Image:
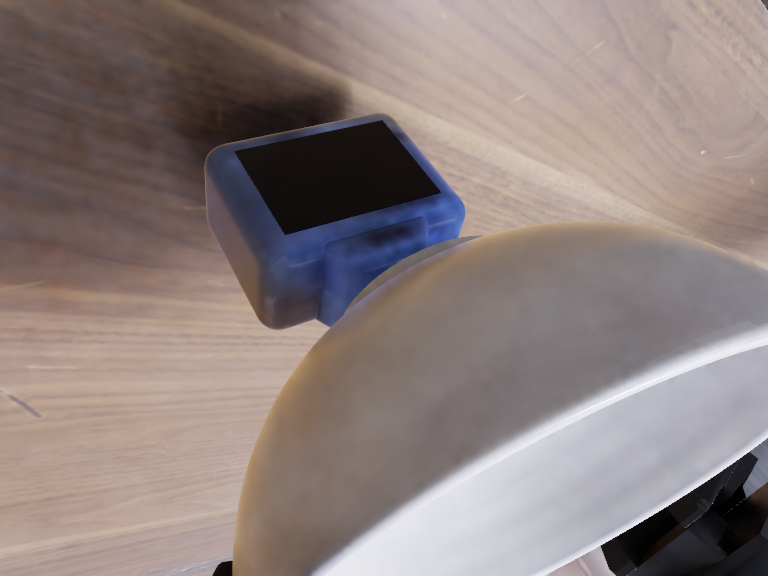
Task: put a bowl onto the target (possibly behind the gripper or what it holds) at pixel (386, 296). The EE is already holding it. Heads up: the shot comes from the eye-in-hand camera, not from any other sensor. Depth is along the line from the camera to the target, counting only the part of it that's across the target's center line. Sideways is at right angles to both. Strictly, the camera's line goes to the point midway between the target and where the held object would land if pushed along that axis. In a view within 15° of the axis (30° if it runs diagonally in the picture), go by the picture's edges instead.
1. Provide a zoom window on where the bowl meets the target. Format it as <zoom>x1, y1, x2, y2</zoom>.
<zoom>210, 146, 640, 576</zoom>
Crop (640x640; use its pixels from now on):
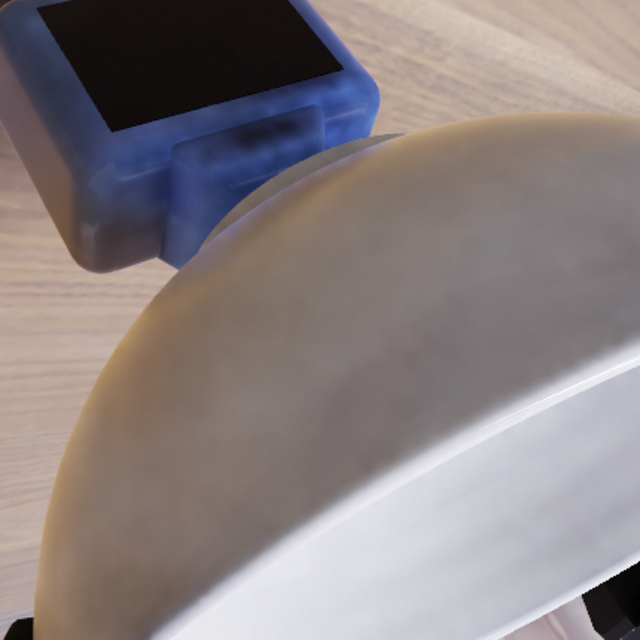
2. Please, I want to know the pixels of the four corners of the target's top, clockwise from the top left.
(221, 186), (328, 153), (297, 254), (201, 288)
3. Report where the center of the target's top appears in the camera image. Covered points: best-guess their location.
(262, 223)
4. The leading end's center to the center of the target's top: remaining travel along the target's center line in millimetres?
10.5 mm
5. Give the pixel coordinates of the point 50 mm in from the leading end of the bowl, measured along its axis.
(465, 482)
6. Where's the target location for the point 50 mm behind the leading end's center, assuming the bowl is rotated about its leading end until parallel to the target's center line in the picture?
(490, 467)
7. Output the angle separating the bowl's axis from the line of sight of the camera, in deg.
62°
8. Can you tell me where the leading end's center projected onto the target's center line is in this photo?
(290, 264)
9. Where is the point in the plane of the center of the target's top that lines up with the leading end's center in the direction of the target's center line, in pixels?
(300, 197)
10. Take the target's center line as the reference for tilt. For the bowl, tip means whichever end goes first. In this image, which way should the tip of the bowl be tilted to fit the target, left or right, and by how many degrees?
Left, 5 degrees
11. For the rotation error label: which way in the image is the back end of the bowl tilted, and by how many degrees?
Left, 5°
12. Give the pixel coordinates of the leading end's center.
(328, 238)
